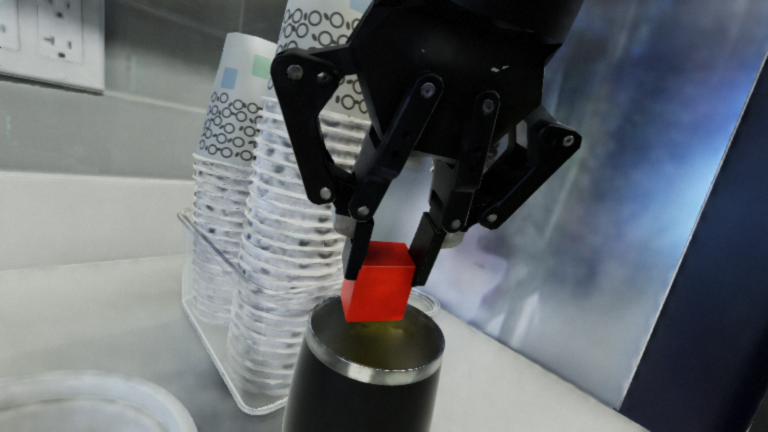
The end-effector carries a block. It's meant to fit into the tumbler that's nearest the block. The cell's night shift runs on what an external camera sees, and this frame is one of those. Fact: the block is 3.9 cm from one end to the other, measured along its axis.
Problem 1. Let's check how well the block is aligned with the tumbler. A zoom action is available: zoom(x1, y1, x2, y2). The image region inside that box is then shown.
zoom(240, 170, 500, 430)
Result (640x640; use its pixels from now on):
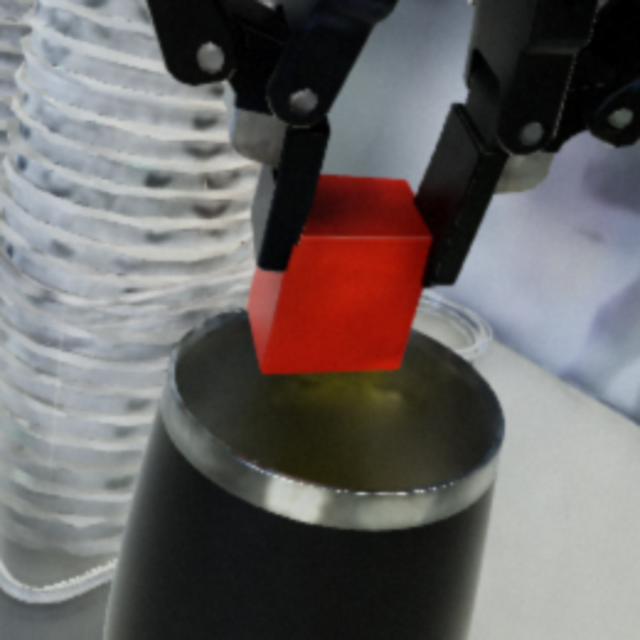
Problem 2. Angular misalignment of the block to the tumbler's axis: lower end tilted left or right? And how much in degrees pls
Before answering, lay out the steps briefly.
Lower end at (320, 338)
30 mm back along its center line: (345, 228)
If it were straight, that would be at (343, 225)
The difference has a component of 2.6 px right
At about 4.24 px/mm, that's 2.6 / 4.24 = 0.6 mm
Its tail end leans asin(0.6 / 30) = 1° that way, so its lower end points left
So: Left, 1°
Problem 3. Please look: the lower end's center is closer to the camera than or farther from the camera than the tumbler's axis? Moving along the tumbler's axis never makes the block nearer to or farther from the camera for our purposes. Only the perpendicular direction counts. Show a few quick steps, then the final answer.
Lower end at (320, 338), tumbler at (337, 382)
Gap along the axis ≈ 4.7 mm
Pushed straight in, it lands at (316, 355)
Its miss has a component of 21.1 px farther from the camera
Scale that way ≈ 2.16 px/mm
Offset = 21.1 / 2.16 = 9.8 mm
So: Farther
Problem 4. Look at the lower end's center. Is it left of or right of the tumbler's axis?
Left
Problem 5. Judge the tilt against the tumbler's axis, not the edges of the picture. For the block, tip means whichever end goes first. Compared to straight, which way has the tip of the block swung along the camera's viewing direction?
Away from the camera
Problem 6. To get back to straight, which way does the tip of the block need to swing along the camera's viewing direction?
Toward the camera
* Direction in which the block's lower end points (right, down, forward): [-0.21, 0.94, 0.26]
